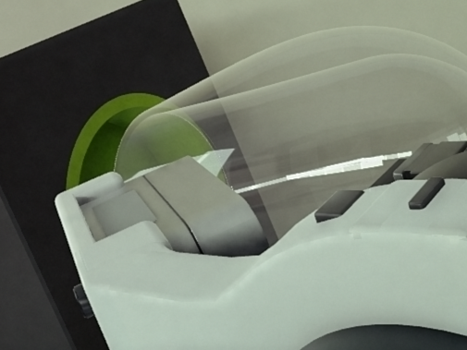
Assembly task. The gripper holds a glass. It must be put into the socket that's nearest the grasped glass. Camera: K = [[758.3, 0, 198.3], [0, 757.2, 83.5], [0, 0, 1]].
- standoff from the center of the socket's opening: 16.4 mm

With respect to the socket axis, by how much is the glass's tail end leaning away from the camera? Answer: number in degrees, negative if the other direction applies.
5

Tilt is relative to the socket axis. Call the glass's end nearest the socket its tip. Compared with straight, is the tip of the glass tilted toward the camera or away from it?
The tip is tilted 5° toward the camera.
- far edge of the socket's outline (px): (220, 195)
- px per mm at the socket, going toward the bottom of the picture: 3.3
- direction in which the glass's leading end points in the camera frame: [-0.80, 0.27, 0.54]
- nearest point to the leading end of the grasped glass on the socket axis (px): (197, 199)
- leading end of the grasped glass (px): (179, 203)

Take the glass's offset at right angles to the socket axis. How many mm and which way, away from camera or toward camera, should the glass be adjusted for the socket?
8.1 mm away from the camera.

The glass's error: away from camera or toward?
Toward the camera.

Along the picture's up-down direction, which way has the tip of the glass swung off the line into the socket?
Downward

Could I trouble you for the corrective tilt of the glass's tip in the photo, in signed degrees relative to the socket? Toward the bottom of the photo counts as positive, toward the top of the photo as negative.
-2°
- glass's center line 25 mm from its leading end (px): (252, 186)
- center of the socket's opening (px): (157, 206)
